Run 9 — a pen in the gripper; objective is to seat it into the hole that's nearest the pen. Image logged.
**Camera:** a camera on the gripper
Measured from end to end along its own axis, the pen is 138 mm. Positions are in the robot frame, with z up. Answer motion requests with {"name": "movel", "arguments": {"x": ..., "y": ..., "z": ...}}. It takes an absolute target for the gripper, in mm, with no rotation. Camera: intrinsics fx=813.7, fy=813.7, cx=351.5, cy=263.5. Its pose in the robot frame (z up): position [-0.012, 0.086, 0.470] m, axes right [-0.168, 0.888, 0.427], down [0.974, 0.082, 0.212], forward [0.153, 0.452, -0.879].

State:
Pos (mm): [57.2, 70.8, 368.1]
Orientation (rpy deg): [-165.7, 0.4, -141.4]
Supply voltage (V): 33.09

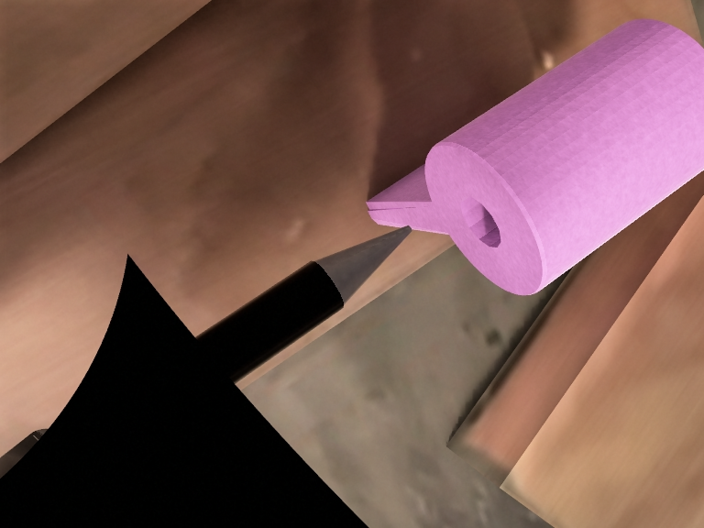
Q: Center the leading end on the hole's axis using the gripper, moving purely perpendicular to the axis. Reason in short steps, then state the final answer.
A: Now at [57.2, 70.8, 368.1]
Move by [5.9, 4.6, -4.1]
x: 57.2 + 5.9 = 63.1
y: 70.8 + 4.6 = 75.4
z: 368.1 - 4.1 = 364.0
Answer: {"name": "movel", "arguments": {"x": 63.1, "y": 75.4, "z": 364.0}}
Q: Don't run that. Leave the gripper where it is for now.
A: {"name": "movel", "arguments": {"x": 57.2, "y": 70.8, "z": 368.1}}
